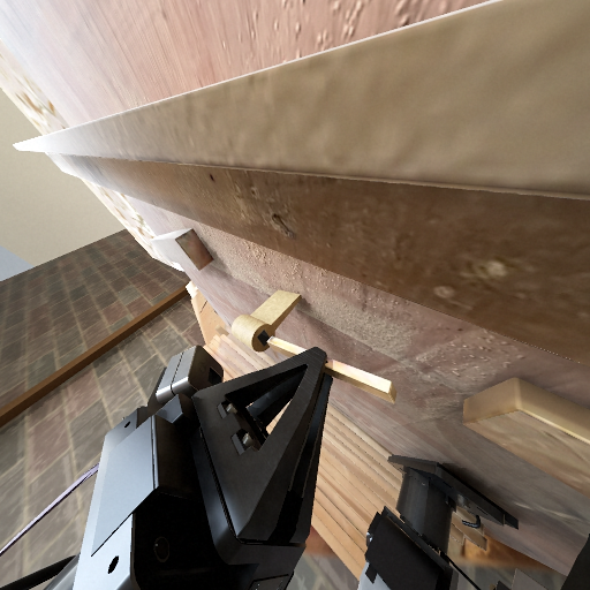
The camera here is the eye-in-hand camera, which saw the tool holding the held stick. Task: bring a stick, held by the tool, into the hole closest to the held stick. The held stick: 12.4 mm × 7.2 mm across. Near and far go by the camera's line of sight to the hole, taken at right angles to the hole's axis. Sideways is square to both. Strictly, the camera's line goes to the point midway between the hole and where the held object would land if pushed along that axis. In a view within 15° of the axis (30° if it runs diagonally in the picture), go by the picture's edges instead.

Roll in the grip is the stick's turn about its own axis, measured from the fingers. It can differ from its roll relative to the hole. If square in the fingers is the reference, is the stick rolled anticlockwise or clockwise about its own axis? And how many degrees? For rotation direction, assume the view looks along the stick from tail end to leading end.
Can't tell exactly from this view: probably between 17 degrees clockwise and 13 degrees anticlockwise. A closer look or another angle would help.
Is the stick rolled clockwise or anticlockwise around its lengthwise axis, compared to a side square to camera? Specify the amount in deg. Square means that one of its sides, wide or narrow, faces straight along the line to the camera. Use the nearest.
Can't tell exactly from this view: probably between 48 degrees clockwise and 19 degrees clockwise. I'd look again from closer, or from another side.
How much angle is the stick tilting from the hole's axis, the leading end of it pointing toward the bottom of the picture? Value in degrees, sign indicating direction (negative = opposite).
5
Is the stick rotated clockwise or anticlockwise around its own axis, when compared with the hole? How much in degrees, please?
Hard to tell from this view: somewhere between 25 degrees clockwise and 5 degrees anticlockwise. I'd look again from closer, or from another side.
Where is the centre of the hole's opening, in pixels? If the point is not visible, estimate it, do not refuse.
(264, 338)
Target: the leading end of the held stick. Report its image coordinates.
(271, 342)
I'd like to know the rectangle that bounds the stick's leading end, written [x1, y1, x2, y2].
[266, 335, 276, 349]
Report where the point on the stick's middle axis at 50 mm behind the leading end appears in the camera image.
(316, 361)
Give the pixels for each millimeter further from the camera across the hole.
0.7
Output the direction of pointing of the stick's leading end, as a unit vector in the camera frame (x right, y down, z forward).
[-0.75, -0.09, 0.65]
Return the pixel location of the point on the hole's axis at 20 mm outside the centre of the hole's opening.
(277, 345)
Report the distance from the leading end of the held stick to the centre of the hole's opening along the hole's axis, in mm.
12.0 mm
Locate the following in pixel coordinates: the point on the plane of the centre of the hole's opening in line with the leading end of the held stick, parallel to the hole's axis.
(263, 338)
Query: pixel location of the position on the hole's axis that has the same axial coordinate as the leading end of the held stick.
(271, 342)
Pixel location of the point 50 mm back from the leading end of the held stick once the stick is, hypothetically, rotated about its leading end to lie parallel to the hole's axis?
(314, 367)
